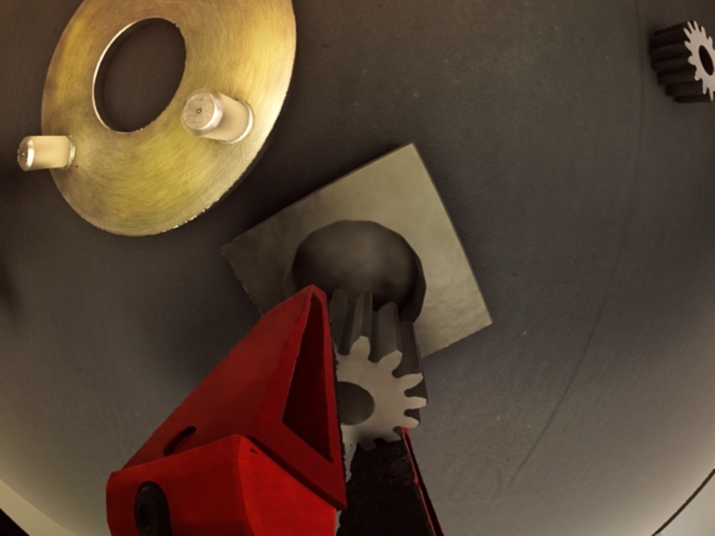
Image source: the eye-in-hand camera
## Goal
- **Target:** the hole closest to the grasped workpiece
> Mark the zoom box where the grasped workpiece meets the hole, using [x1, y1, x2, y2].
[190, 150, 510, 470]
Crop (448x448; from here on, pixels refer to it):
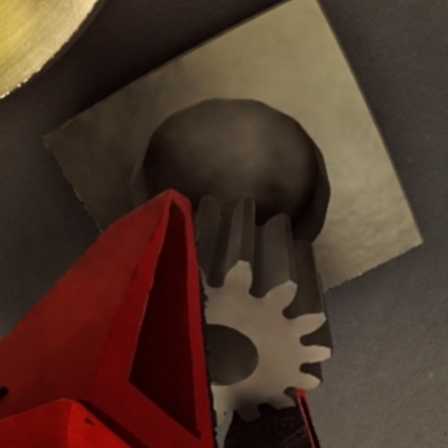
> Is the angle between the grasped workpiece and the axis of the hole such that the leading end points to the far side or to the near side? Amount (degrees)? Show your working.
If it were straight, the grasped workpiece would be seen about 32° from end-on
It's seen about 35° from end-on
Its back end leans 35 - 32 = 3° to the far side, so its leading end points to the near side
Final answer: near side, 3 degrees
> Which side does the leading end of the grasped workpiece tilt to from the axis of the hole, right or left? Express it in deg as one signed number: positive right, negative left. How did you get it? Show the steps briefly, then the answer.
Leading end at (225, 278)
20 mm back along its center line: (217, 336)
If it were straight, that would be at (222, 333)
The difference has a component of 5.6 px left
At about 5.31 px/mm, that's 5.6 / 5.31 = 1.1 mm
Its back end leans asin(1.1 / 20) = 3° that way, so its leading end points right
Final answer: 3
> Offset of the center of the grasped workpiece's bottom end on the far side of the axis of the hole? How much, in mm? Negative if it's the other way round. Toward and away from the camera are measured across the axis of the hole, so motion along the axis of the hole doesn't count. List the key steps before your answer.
Leading end at (225, 278), hole at (229, 198)
Gap along the axis ≈ 5.3 mm
Pushed straight in, it lands at (225, 266)
Its miss has a component of 68.4 px to the far side
Scale that way ≈ 3.92 px/mm
Offset = 68.4 / 3.92 = 17.4 mm
Final answer: 17.4
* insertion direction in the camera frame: [0.01, -0.30, 0.95]
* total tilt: 4 degrees
